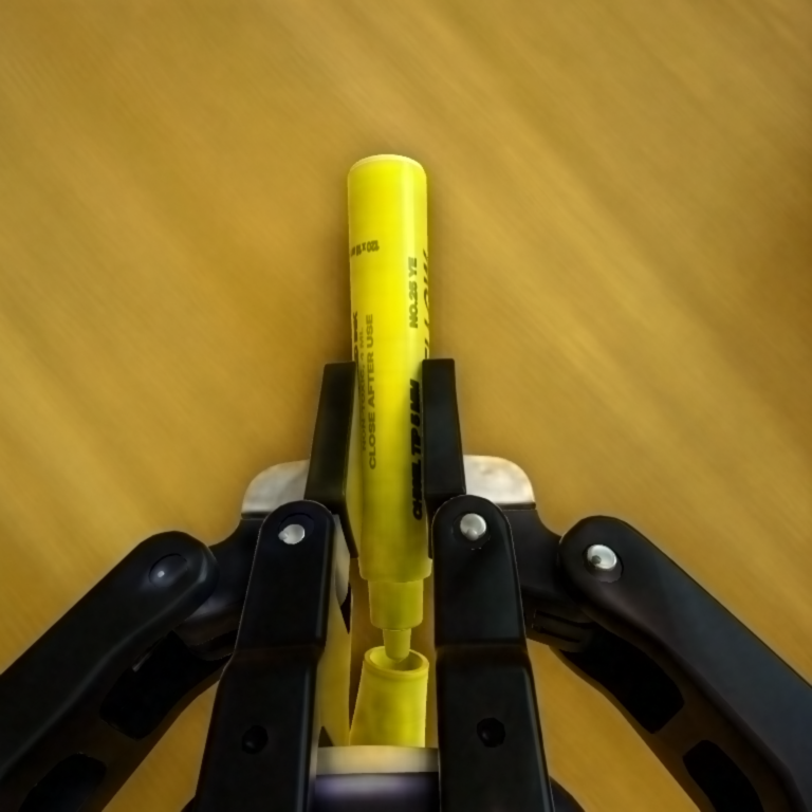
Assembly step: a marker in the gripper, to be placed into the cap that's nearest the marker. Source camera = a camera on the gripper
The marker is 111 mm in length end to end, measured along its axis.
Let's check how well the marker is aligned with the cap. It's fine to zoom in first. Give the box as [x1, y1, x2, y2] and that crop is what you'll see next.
[310, 540, 530, 760]
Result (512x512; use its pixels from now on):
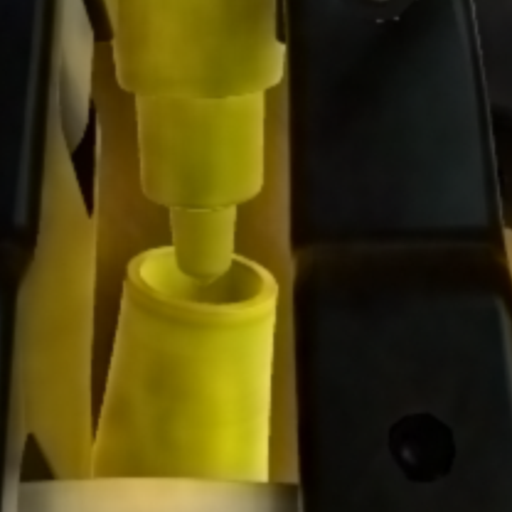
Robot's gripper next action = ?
Swing the marker's back end 8° right, pivoting on its leading end. Move the marker 8.5 mm away from the camera. Then slide it straight in.
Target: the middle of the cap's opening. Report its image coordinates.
[202, 276]
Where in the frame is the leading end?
[204, 287]
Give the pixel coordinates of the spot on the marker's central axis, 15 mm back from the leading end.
[200, 123]
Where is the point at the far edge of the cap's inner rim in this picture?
[205, 251]
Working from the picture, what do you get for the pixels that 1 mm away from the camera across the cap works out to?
4.1
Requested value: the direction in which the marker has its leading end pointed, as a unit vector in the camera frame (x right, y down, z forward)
[0.02, 1.00, -0.07]
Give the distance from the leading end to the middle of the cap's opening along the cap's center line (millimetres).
2.5
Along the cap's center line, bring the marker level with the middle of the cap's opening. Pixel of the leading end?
[201, 314]
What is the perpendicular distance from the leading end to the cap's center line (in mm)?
8.5
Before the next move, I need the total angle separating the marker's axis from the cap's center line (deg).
8
